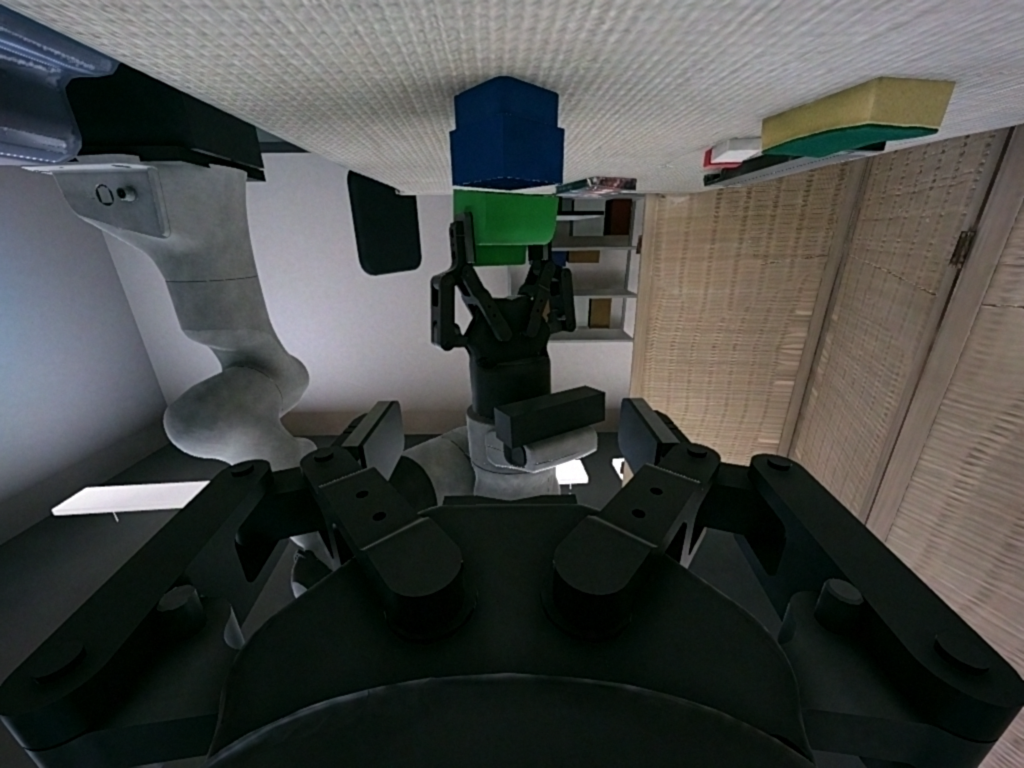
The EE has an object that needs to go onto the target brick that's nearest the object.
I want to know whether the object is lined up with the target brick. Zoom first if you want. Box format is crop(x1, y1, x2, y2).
crop(400, 100, 640, 340)
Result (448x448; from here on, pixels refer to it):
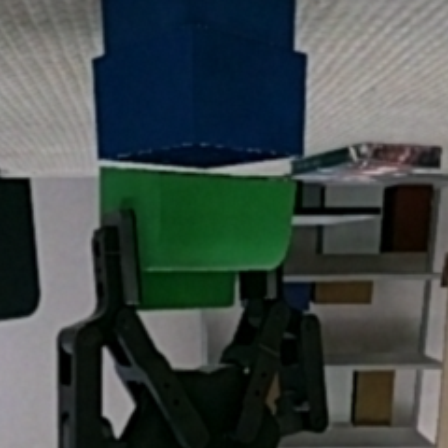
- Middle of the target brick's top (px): [200, 158]
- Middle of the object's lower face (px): [195, 173]
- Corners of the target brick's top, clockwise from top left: [97, 160], [194, 143], [304, 156], [204, 169]
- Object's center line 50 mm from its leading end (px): [189, 294]
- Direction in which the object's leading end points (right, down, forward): [0.06, -0.88, -0.46]
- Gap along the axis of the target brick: 6 mm
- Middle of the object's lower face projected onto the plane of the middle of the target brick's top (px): [194, 158]
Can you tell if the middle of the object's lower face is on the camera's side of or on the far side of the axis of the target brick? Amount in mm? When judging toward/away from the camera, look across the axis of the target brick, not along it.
Unclear from this view: probably between 12 mm to the camera's side and 14 mm to the far side. I'd look again from closer, or from another side.
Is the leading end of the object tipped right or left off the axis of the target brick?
Right
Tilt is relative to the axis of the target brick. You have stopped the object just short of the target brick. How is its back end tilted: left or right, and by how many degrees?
Left, 4°
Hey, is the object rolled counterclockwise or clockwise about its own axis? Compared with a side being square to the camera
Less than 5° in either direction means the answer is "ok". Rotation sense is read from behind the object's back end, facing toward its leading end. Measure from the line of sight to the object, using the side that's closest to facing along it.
Clockwise
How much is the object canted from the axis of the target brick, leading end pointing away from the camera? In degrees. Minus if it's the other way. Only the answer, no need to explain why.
-7
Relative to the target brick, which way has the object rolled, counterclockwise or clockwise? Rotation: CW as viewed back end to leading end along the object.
Counterclockwise
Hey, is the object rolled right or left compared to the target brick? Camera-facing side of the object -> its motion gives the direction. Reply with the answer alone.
Left
